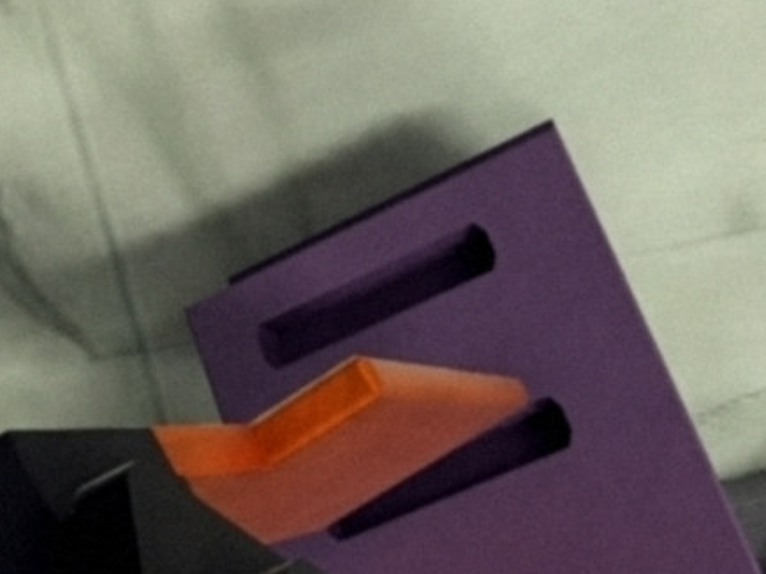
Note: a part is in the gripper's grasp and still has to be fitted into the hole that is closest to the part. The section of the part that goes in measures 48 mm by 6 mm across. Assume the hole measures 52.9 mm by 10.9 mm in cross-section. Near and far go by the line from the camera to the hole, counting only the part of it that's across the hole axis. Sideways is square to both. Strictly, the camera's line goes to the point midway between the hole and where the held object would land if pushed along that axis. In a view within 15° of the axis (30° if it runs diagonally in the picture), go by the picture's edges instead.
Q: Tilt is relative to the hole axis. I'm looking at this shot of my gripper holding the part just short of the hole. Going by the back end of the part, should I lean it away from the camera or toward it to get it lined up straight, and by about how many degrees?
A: Away from the camera, 5°

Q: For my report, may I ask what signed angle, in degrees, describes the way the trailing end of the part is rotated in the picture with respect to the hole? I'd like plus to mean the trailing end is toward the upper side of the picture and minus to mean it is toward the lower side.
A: -8°

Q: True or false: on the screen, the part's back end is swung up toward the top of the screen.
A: False

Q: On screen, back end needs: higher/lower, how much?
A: Higher, 8°

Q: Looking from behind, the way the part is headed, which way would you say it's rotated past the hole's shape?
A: Counterclockwise.
